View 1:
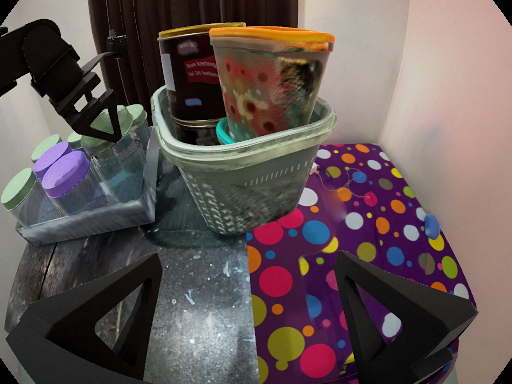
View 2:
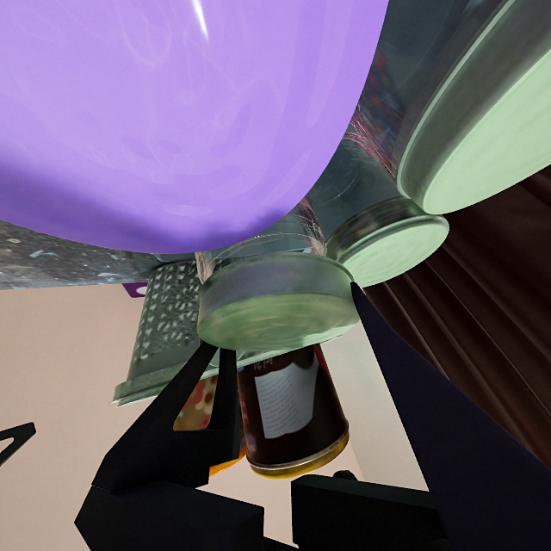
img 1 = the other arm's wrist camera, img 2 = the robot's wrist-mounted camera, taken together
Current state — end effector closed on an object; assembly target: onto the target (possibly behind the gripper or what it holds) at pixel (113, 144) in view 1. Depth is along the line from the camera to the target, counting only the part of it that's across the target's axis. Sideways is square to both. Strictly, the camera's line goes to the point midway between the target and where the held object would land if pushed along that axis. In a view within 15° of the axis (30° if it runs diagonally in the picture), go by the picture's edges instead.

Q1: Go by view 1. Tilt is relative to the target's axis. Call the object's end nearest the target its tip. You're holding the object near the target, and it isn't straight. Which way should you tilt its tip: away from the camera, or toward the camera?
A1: toward
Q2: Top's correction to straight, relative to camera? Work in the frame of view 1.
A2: 6° away from the camera.
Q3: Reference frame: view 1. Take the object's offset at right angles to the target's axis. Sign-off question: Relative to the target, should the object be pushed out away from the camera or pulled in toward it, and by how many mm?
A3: In toward the camera, 1.6 mm
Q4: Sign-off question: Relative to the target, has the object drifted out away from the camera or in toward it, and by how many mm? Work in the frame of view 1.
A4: Out away from the camera, 1.6 mm
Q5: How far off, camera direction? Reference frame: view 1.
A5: 1.6 mm too far from the camera.
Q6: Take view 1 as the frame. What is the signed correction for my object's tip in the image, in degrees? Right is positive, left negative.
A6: -12°
